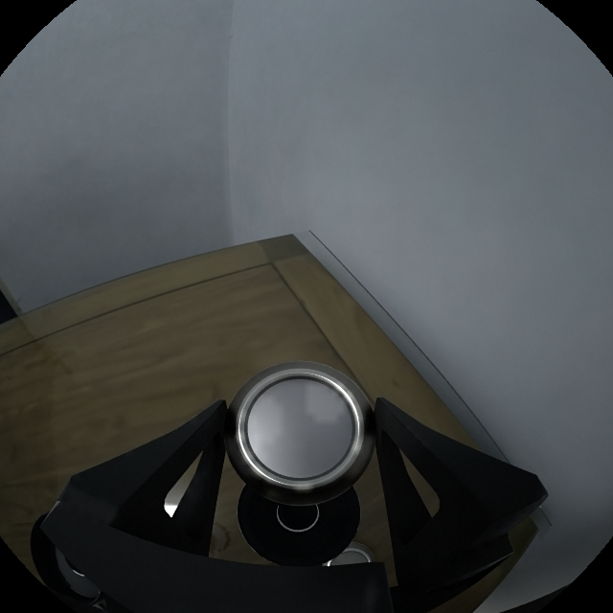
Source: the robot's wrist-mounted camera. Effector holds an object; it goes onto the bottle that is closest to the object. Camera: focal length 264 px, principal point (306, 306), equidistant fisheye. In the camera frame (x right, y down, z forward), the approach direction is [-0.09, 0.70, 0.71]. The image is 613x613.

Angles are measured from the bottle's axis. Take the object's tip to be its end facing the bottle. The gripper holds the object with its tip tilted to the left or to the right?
The tip is tilted to the right.

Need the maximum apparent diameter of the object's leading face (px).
148

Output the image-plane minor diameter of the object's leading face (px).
139

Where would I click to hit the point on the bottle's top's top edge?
(300, 455)

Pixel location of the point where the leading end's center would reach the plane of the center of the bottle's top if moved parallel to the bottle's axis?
(296, 446)

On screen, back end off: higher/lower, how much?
Lower, 6°

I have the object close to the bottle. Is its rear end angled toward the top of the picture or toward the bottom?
Bottom

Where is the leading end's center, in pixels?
(300, 432)

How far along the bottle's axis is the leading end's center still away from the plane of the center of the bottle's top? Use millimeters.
Unclear when looking along the axis: probably 20 to 35 mm. A side view would help.

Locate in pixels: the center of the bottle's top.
(299, 512)

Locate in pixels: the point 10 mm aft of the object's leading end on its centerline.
(299, 427)

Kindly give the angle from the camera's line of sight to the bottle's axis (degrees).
4

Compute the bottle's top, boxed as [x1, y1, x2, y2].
[236, 456, 360, 568]

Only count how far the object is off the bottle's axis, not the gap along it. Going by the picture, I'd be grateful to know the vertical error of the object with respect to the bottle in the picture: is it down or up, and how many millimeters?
Up, 35 mm
